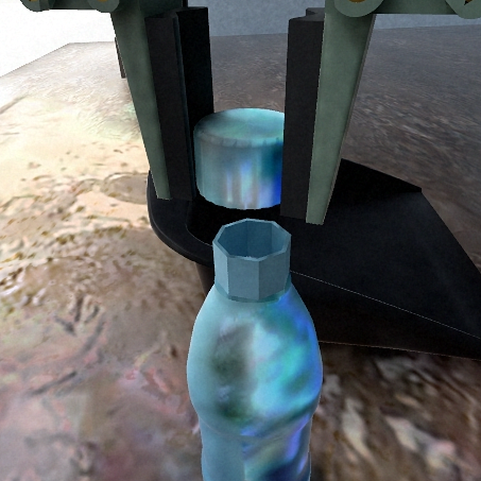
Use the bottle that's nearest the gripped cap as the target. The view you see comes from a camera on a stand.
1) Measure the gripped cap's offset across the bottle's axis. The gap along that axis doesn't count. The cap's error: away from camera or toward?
Away from the camera.

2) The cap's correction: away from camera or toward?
Toward the camera.

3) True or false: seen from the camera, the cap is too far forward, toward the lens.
False

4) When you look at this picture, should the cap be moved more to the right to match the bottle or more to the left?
right

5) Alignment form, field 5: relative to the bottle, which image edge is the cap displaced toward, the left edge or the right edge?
Left edge
